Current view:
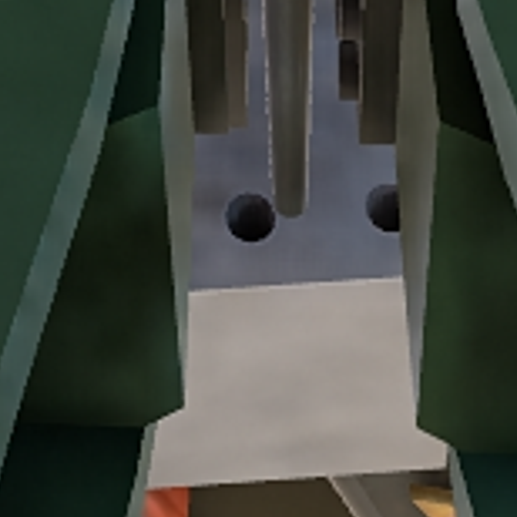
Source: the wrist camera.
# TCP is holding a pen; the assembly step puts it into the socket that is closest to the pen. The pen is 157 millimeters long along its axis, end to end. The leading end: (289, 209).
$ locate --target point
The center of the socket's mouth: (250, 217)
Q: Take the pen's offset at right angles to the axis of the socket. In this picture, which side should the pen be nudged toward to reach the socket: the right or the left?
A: It should be nudged toward the left.
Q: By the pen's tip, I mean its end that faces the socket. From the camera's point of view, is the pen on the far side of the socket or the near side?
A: The near side
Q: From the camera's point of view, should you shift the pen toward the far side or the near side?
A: The far side
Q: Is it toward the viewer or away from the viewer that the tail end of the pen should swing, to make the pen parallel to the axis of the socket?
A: Toward
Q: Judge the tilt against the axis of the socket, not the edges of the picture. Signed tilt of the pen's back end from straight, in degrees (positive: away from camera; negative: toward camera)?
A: +11°
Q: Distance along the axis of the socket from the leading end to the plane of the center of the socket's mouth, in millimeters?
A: 5.6 mm
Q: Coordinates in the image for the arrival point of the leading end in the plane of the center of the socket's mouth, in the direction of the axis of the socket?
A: (289, 238)
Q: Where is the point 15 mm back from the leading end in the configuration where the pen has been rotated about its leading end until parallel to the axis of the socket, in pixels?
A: (292, 127)
